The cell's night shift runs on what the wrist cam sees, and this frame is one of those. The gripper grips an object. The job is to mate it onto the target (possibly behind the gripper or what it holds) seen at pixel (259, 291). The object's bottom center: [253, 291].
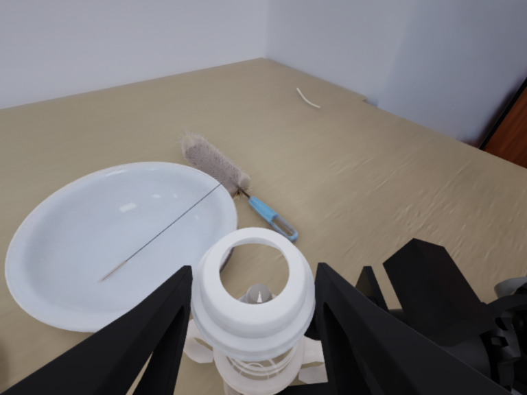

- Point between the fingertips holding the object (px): [254, 275]
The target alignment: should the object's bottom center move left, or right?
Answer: Right
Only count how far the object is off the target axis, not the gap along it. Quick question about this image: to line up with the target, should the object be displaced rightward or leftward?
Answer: It should be displaced rightward.
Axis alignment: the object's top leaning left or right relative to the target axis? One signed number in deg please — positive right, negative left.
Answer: 0
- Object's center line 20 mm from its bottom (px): [254, 272]
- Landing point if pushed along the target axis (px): [252, 303]
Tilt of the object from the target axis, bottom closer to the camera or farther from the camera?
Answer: Farther
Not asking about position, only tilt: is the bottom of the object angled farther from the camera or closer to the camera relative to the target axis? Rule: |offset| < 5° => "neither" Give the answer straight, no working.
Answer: Farther
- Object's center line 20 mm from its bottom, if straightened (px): [255, 264]
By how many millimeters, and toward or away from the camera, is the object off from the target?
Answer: 6 mm toward the camera.
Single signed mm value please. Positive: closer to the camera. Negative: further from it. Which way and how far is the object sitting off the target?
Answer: 6
